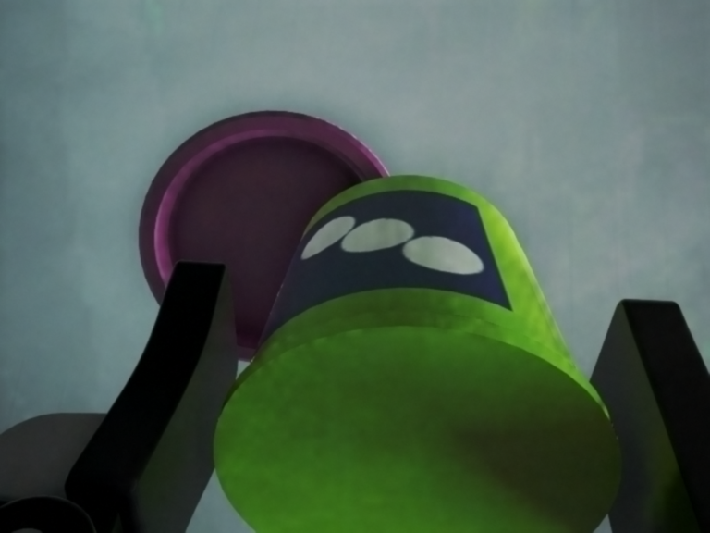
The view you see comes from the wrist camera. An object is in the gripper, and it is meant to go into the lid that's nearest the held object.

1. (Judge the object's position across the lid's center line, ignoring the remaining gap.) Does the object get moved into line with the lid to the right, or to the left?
left
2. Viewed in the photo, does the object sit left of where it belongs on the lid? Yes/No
No
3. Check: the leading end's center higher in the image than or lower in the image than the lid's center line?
lower
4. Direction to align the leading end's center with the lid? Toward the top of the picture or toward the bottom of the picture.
up
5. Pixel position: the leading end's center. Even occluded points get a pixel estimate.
(408, 264)
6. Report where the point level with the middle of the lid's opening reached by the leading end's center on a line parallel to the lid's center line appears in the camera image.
(408, 254)
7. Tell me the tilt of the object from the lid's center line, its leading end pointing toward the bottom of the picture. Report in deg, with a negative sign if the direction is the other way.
-20
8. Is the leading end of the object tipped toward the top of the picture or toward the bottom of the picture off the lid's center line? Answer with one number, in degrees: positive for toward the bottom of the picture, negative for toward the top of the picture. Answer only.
-20
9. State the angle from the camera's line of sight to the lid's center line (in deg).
16°
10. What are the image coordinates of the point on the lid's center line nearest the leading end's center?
(259, 255)
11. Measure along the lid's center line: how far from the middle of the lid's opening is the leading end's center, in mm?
9 mm
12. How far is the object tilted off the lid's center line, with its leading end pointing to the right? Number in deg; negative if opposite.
1
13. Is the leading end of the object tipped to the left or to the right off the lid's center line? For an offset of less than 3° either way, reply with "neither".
neither
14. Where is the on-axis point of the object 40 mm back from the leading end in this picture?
(398, 437)
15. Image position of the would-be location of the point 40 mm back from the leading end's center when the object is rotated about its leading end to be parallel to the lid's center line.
(404, 340)
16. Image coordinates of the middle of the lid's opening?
(269, 245)
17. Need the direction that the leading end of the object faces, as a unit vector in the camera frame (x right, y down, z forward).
[0.09, -0.54, 0.83]
